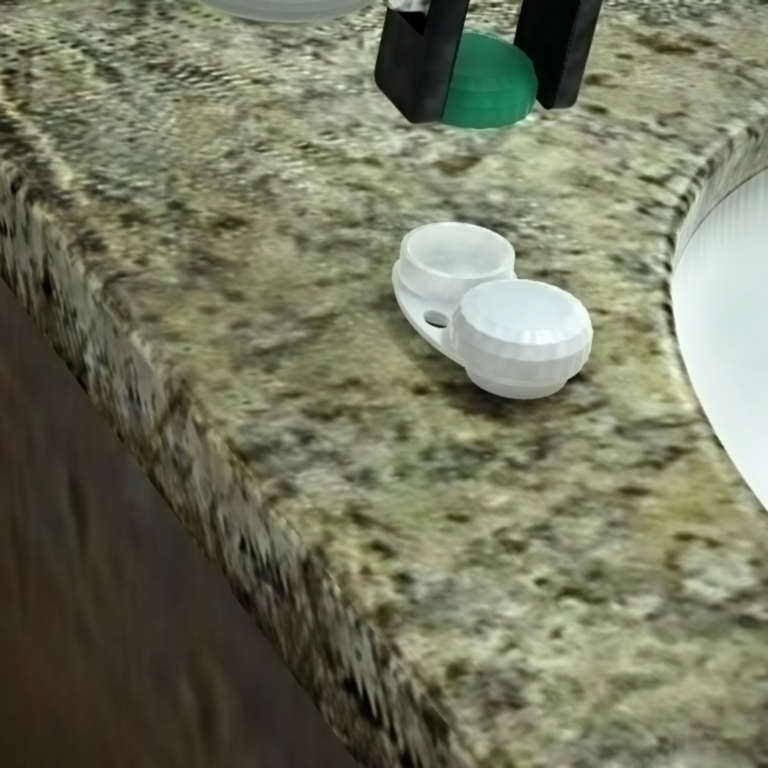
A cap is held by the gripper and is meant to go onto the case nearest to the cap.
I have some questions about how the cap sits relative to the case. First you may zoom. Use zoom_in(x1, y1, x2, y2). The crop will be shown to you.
zoom_in(320, 20, 630, 330)
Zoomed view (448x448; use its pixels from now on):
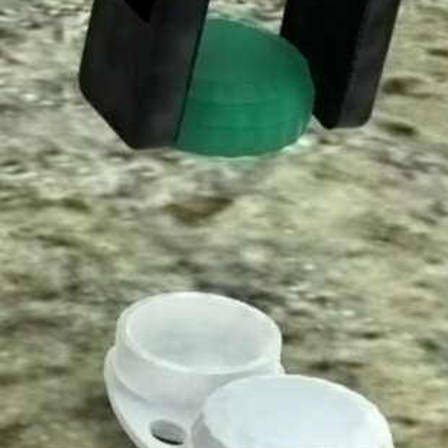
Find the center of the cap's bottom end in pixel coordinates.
(209, 108)
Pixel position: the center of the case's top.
(199, 331)
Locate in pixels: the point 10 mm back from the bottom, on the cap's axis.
(218, 52)
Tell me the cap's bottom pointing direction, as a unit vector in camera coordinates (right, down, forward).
[-0.11, 0.81, 0.57]
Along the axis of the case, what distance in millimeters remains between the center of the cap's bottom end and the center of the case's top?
37.7 mm
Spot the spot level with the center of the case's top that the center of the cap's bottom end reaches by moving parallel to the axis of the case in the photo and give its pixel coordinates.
(187, 317)
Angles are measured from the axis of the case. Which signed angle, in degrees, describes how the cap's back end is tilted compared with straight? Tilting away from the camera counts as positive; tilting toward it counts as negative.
-3°
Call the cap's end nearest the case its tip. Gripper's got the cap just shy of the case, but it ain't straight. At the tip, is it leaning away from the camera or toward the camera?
Away
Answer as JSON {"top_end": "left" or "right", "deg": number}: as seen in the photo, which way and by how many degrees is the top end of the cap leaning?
{"top_end": "right", "deg": 2}
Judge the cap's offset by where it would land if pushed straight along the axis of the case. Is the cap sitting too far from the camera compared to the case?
Yes
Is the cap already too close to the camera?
No
